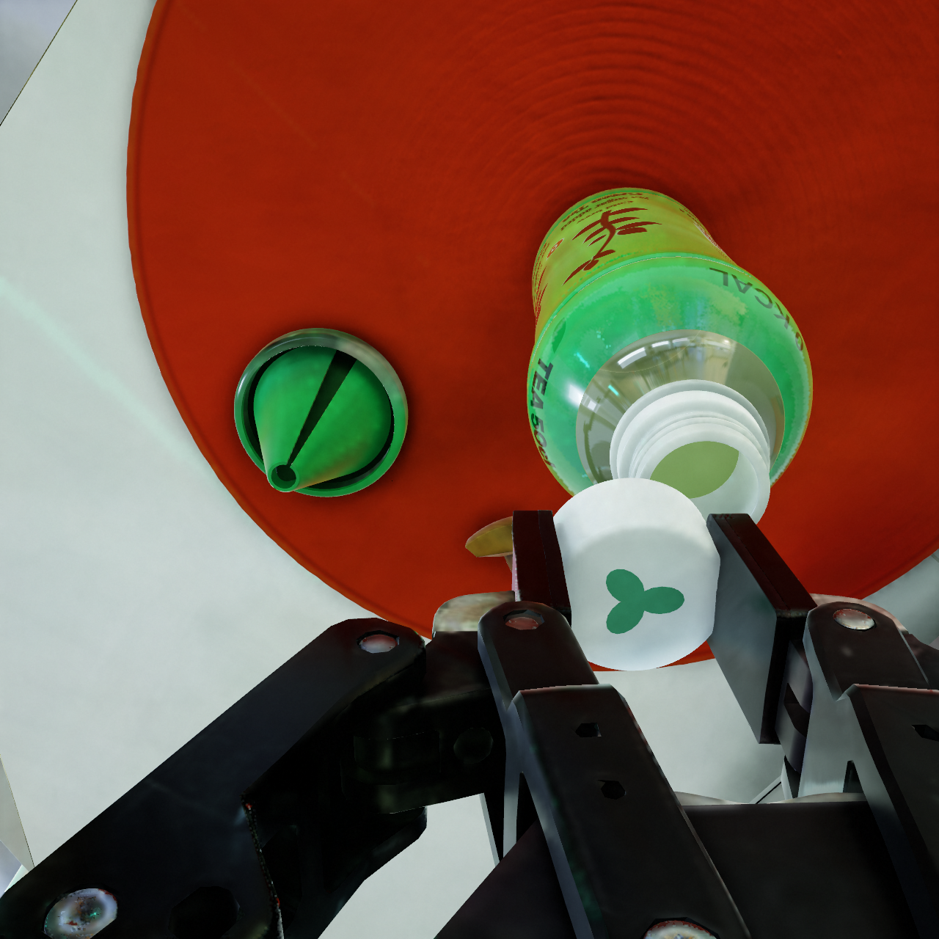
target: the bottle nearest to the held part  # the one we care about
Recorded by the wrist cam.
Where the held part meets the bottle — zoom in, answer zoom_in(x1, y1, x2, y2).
zoom_in(380, 300, 860, 780)
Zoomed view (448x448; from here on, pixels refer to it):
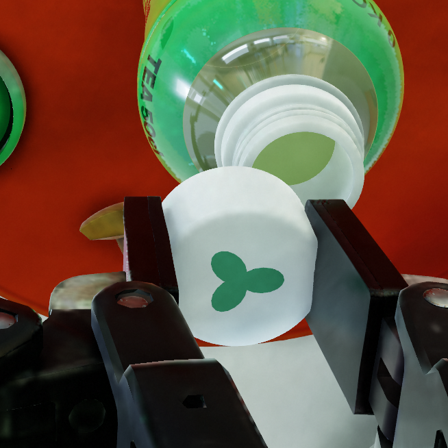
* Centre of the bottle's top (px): (301, 180)
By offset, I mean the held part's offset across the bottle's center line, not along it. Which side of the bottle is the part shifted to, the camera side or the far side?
The far side, 1 mm.
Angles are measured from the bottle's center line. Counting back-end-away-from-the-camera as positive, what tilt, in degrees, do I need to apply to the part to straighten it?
-4 degrees
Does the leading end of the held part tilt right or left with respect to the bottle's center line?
Left
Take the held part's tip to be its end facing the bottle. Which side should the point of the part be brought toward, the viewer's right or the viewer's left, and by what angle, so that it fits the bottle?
The viewer's right, 3°
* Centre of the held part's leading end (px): (228, 234)
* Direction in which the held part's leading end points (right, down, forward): [0.00, -0.44, 0.90]
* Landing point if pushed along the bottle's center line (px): (223, 204)
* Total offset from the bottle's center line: 17 mm
